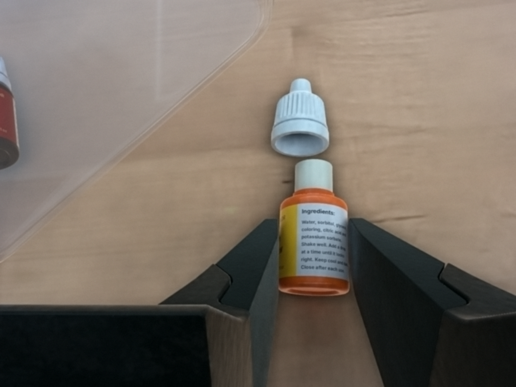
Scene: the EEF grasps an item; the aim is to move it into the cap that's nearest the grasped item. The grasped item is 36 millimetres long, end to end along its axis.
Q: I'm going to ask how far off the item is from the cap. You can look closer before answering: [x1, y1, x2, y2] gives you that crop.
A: [160, 100, 360, 300]
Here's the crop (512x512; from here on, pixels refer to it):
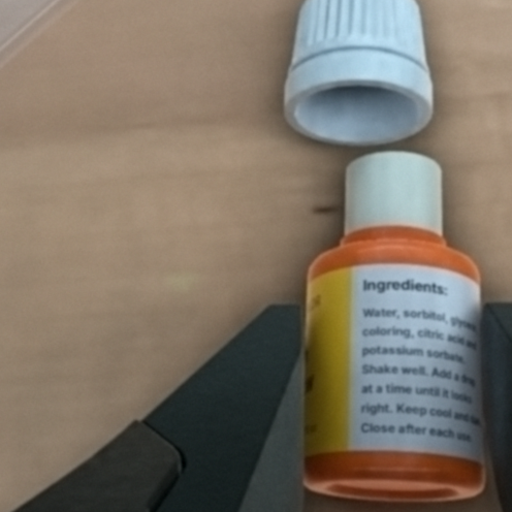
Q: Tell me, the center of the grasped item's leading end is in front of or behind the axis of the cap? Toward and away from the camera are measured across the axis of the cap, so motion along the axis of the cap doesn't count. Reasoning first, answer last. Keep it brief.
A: Leading end at (393, 171), cap at (357, 115)
Gap along the axis ≈ 6.5 mm
Pushed straight in, it lands at (393, 121)
Its miss has a component of 6.1 px away from the viewer
Scale that way ≈ 3.84 px/mm
Offset = 6.1 / 3.84 = 1.6 mm
So: behind
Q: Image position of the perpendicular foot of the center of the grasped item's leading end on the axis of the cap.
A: (356, 166)
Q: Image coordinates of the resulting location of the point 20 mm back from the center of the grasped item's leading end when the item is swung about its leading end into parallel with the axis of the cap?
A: (392, 341)
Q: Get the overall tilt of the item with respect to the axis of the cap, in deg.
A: 1
